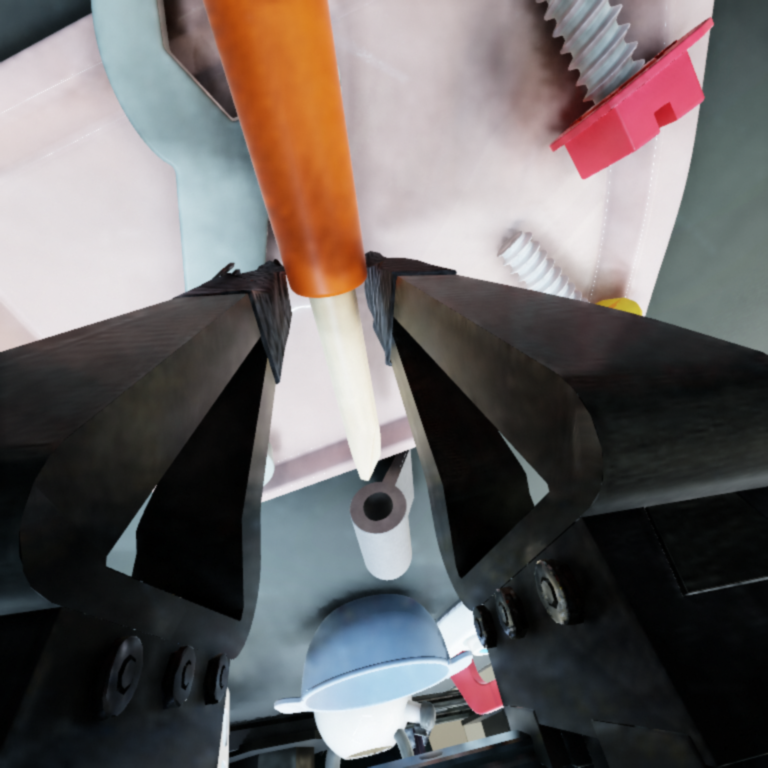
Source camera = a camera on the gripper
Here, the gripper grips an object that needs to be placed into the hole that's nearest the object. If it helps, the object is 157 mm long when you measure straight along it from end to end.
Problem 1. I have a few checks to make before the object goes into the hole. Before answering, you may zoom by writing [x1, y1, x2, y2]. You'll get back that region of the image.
[310, 390, 500, 580]
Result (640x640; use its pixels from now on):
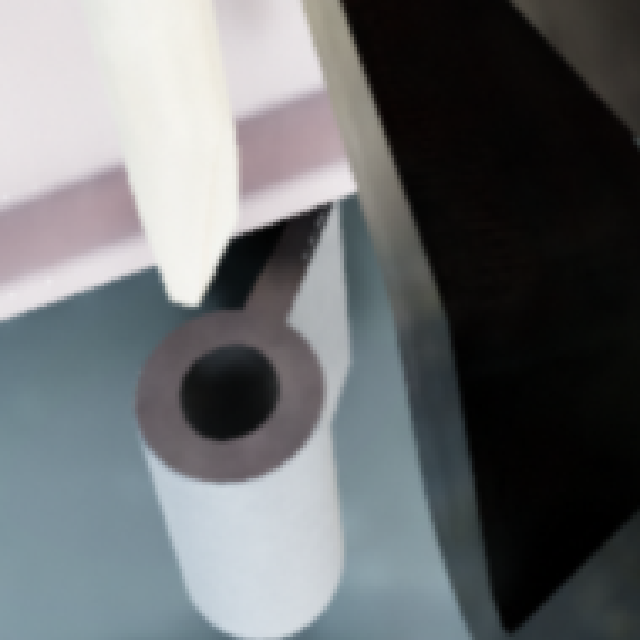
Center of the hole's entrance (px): (229, 390)
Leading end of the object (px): (205, 261)
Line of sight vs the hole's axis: 32°
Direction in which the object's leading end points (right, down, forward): [0.11, 0.77, 0.63]
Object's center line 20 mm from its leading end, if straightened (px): (182, 147)
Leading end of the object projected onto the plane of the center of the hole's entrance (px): (227, 372)
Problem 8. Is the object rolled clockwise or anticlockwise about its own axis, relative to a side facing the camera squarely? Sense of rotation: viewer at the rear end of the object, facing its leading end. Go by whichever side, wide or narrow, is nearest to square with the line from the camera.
Clockwise
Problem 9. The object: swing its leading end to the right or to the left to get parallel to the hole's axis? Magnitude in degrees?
Left, 1°
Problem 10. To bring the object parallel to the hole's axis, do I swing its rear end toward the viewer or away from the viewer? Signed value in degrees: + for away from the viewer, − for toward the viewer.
1
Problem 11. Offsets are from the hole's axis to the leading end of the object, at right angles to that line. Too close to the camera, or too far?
Too far.
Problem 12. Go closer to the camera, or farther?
Closer.
